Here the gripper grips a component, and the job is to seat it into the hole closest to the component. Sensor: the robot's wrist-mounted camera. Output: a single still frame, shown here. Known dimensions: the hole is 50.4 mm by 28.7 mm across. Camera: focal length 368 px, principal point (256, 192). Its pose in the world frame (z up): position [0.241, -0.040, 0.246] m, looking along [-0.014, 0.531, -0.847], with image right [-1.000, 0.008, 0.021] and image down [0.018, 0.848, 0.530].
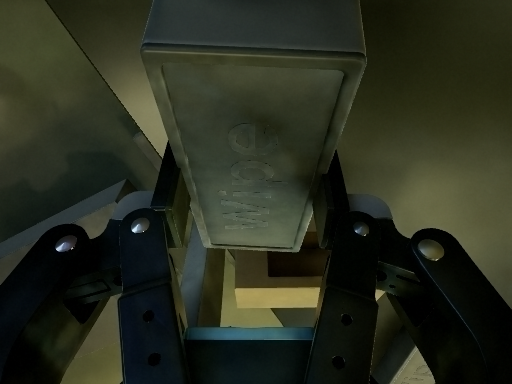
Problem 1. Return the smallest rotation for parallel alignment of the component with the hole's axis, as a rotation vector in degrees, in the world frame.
[4, 0, 1]
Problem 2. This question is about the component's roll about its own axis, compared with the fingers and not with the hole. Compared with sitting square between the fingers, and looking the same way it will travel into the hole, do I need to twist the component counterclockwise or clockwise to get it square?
counterclockwise
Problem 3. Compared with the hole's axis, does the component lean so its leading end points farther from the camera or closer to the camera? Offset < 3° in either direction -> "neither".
Farther
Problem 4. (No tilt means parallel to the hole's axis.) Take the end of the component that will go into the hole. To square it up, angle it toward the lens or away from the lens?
Toward the lens
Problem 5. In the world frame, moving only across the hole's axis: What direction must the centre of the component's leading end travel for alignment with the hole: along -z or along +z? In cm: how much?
+z, 0.22 cm
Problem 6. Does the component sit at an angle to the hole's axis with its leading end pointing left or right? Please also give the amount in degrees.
Left, 1°
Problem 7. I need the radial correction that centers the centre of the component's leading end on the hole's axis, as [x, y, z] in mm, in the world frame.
[-33.8, 1.1, 2.2]
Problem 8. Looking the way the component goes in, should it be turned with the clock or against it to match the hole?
Against it
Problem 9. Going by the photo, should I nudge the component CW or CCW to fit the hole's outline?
Nudge it 3° CCW.
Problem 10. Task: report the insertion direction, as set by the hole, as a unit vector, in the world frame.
[0.00, 0.90, -0.44]
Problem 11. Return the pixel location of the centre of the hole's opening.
(309, 253)
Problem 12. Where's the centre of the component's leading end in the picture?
(252, 226)
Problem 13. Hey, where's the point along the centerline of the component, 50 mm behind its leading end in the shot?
(253, 178)
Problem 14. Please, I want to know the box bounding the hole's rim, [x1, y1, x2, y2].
[266, 231, 355, 277]
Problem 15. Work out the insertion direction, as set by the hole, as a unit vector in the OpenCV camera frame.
[0.00, 0.53, 0.85]
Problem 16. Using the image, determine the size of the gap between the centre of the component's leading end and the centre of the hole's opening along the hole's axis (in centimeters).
3.26 cm
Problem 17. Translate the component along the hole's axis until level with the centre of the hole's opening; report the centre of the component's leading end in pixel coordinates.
(252, 250)
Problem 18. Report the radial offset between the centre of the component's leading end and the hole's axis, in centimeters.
3.39 cm
